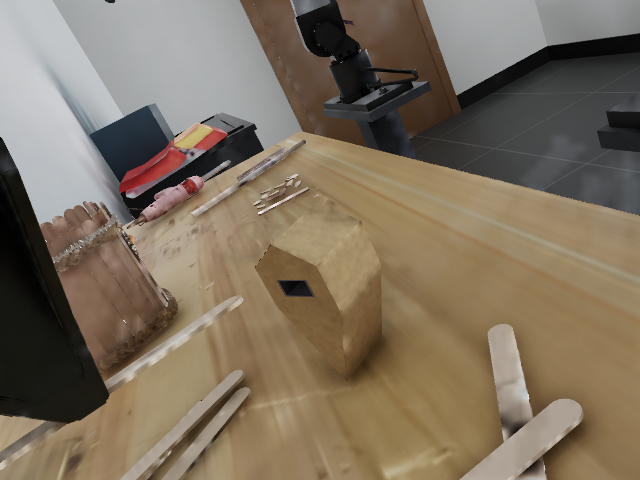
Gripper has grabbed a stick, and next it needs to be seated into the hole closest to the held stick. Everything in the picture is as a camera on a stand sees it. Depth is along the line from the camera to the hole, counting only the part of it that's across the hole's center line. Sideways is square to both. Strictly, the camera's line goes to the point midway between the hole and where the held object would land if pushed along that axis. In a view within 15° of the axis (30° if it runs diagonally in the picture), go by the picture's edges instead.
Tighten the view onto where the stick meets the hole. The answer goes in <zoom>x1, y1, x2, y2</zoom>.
<zoom>120, 170, 340, 390</zoom>
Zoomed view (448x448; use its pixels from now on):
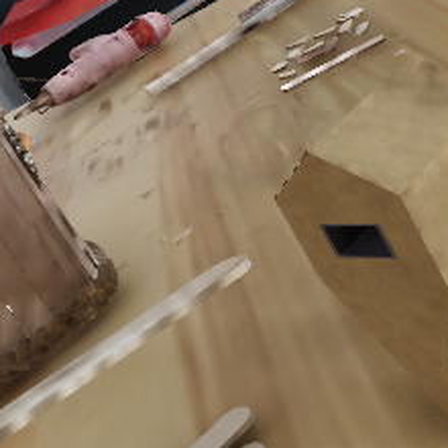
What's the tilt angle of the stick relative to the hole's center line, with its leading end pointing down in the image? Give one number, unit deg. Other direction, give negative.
8
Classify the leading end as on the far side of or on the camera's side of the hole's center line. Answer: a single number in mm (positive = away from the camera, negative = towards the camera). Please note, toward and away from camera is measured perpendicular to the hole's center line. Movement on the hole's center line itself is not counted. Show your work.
Leading end at (245, 258), hole at (357, 241)
Gap along the axis ≈ 17.5 mm
Pushed straight in, it lands at (304, 202)
Its miss has a component of 10.7 px away from the camera
Scale that way ≈ 2.76 px/mm
Offset = 10.7 / 2.76 = 3.9 mm
So: 3.9
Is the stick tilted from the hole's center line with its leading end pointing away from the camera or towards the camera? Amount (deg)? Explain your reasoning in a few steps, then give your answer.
Leading end at (245, 258)
30 mm back along its center line: (108, 352)
If it were straight, that would be at (125, 371)
The difference has a component of 1.1 px away from the camera
At about 2.06 px/mm, that's 1.1 / 2.06 = 0.5 mm
Its rear end leans asin(0.5 / 30) = 1° that way, so its leading end points towards the camera
So: towards, 1 deg
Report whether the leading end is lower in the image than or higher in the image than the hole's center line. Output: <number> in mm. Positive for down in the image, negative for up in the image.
-12.4
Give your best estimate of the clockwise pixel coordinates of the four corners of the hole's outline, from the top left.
(322, 226), (376, 226), (392, 256), (339, 255)
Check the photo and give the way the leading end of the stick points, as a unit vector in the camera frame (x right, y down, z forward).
[0.66, -0.45, 0.60]
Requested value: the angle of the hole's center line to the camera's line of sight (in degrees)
58 deg
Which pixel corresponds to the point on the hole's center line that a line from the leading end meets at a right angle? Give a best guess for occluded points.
(299, 300)
